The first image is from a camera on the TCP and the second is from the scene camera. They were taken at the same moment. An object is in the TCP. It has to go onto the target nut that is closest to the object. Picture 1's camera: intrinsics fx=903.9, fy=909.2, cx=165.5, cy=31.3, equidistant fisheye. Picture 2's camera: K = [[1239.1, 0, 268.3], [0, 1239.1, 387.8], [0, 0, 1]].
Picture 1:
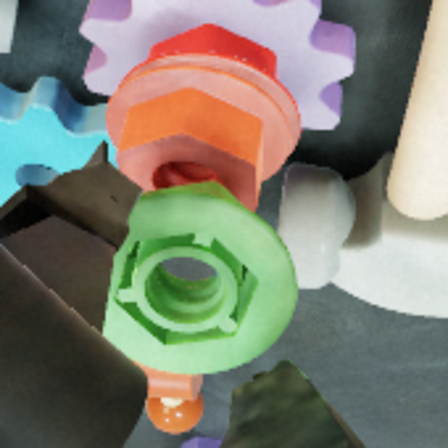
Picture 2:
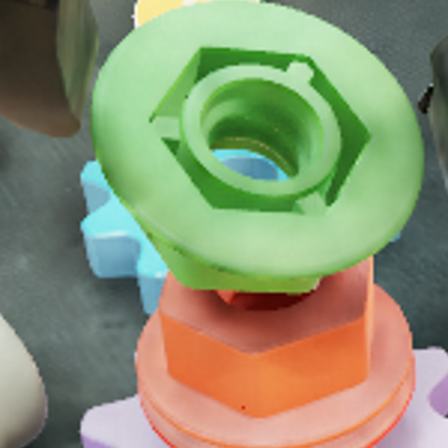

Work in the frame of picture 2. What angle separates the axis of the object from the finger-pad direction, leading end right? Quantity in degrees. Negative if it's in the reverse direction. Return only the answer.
-0.8

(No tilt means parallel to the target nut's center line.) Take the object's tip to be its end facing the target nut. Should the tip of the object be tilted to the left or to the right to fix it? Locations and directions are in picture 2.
The tip should be tilted to the right.

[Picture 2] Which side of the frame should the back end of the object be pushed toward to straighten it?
Left

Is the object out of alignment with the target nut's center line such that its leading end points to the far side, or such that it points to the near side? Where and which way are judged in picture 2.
Far side

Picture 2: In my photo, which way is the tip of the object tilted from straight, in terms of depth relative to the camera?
Away from the camera
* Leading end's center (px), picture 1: x=191, y=248
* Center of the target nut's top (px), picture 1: x=186, y=184
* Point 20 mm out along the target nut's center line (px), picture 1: x=166, y=282
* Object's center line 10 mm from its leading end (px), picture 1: x=186, y=282
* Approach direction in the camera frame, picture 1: [0.17, -0.68, 0.71]
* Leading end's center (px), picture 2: x=239, y=197
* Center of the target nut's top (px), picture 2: x=267, y=273
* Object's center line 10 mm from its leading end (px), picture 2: x=258, y=142
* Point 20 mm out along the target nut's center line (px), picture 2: x=254, y=128
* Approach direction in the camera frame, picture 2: [0.07, 0.71, 0.70]
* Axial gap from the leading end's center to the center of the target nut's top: 13 mm
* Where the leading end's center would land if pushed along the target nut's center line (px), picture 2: x=248, y=285
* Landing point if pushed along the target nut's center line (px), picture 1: x=203, y=188
